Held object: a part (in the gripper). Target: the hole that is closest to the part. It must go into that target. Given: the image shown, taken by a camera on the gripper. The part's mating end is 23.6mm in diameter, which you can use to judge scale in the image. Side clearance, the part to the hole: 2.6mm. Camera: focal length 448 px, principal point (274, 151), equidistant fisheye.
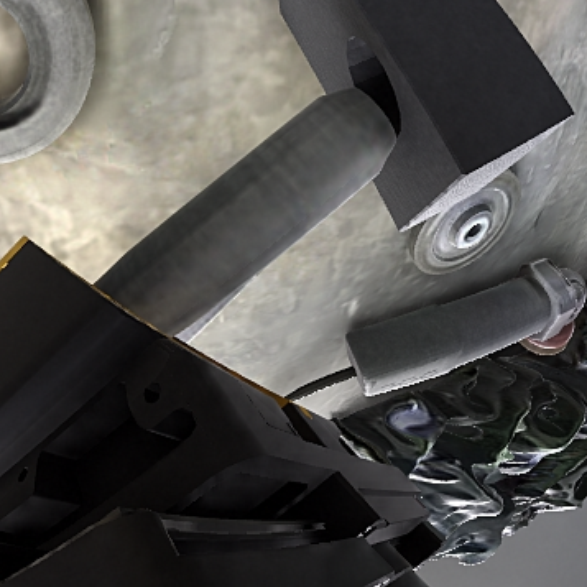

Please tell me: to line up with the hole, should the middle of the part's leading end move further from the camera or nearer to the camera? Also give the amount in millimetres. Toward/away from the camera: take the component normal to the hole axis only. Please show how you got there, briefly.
Leading end at (371, 115), hole at (372, 88)
Gap along the axis ≈ 4.9 mm
Pushed straight in, it lands at (388, 107)
Its miss has a component of 7.3 px nearer to the camera
Scale that way ≈ 1.24 px/mm
Offset = 7.3 / 1.24 = 5.9 mm
Answer: Further, 5.9 mm

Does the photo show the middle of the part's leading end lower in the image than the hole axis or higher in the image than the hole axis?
Lower

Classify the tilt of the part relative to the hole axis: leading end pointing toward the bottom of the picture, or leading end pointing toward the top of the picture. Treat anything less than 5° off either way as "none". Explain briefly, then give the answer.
Leading end at (371, 115)
50 mm back along its center line: (213, 245)
If it were straight, that would be at (184, 198)
The difference has a component of 54.1 px toward the bottom of the picture
At about 4.16 px/mm, that's 54.1 / 4.16 = 13.0 mm
Its rear end leans asin(13.0 / 50) = 15° that way, so its leading end points toward the top of the picture
Answer: Up

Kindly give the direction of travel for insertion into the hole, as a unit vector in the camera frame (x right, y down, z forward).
[0.91, -0.41, 0.06]

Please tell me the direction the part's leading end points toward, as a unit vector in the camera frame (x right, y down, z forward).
[0.77, -0.63, 0.08]

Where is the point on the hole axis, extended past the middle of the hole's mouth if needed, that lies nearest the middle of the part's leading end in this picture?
(355, 95)
